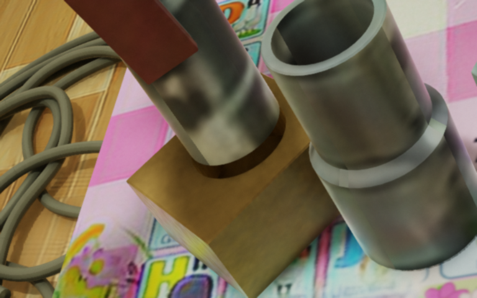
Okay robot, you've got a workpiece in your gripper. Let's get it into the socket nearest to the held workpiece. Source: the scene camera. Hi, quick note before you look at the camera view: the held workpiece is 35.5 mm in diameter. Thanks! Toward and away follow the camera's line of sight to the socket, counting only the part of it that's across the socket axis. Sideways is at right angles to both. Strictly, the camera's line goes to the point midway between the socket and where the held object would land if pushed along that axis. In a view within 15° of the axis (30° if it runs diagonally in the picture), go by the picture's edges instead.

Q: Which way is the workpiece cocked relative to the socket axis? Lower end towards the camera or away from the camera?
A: towards
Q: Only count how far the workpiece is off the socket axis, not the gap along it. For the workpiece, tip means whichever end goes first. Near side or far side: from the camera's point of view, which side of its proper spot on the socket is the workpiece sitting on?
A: Far side
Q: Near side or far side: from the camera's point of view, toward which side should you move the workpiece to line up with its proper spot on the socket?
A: Near side
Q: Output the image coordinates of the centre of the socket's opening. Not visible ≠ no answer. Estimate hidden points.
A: (237, 138)
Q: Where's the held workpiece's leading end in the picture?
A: (233, 127)
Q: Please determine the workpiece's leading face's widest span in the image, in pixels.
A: 102 px
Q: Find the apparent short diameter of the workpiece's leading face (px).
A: 59 px
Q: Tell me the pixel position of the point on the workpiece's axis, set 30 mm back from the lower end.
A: (192, 65)
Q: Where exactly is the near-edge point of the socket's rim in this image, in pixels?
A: (256, 166)
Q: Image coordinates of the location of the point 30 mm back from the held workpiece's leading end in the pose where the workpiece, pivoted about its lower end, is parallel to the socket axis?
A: (193, 66)
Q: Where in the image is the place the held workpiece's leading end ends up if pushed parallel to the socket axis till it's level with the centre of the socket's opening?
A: (236, 132)
